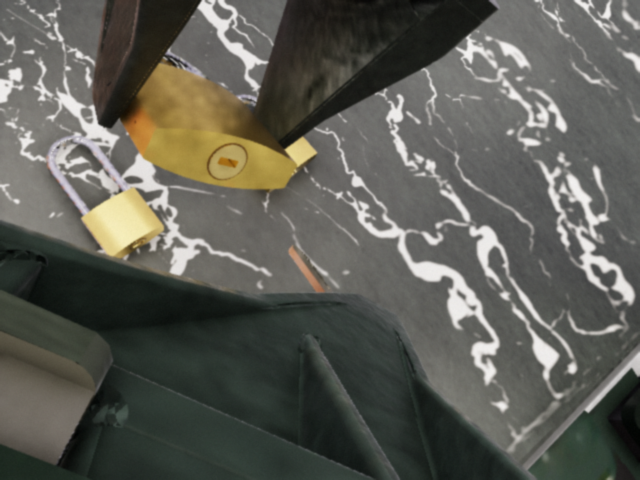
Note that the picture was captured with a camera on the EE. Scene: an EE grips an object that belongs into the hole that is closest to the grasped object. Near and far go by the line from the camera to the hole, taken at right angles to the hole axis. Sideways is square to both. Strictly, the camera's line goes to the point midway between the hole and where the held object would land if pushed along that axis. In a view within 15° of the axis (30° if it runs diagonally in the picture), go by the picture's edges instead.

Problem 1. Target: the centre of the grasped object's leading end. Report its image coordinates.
(292, 247)

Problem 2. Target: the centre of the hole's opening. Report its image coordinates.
(228, 162)

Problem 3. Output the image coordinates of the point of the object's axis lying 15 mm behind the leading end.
(322, 288)

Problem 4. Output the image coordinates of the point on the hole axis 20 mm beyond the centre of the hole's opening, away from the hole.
(261, 206)

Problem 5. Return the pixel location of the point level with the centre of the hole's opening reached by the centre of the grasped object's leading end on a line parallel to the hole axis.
(235, 172)

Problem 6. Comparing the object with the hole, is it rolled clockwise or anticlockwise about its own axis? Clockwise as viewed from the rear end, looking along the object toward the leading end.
Clockwise

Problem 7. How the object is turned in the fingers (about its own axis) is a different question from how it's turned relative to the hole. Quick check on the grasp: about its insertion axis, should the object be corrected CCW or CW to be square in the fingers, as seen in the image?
CCW

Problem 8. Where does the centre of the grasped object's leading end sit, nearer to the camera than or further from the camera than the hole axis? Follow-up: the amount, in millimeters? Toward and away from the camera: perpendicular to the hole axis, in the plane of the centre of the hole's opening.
Further, 4.5 mm

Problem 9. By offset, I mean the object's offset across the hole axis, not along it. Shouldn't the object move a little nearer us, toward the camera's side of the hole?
Yes

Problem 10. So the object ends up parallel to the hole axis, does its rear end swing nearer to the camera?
No
